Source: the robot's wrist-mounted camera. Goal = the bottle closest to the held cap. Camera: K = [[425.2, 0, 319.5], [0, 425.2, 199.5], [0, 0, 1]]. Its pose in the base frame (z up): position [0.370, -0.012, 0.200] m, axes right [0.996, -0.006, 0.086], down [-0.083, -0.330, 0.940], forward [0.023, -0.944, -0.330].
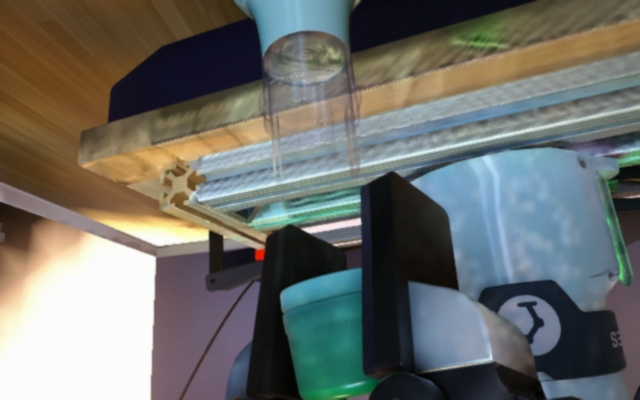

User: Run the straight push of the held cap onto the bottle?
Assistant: Not yet. Tilt the held cap's back end 6° to the left, pivoting on its leading end. Shift the held cap 0.30 cm to the left and 0.20 cm further from the camera. Then slide it straight on.

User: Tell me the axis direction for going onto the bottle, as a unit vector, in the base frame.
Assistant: [0.00, 0.00, -1.00]

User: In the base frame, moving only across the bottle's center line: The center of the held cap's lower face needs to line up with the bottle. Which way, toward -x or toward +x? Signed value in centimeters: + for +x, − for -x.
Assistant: -0.29

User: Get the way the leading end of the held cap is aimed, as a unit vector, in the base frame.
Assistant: [-0.11, -0.02, -0.99]

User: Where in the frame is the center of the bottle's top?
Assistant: (317, 175)

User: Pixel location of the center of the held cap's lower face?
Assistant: (341, 281)

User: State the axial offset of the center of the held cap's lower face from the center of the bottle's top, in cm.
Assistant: 2.50

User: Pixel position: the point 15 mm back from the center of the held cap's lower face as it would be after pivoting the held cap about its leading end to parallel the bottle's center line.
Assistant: (349, 359)

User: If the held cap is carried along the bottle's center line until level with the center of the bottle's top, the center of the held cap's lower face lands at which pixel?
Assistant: (329, 170)

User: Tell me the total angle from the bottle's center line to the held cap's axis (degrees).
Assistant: 6
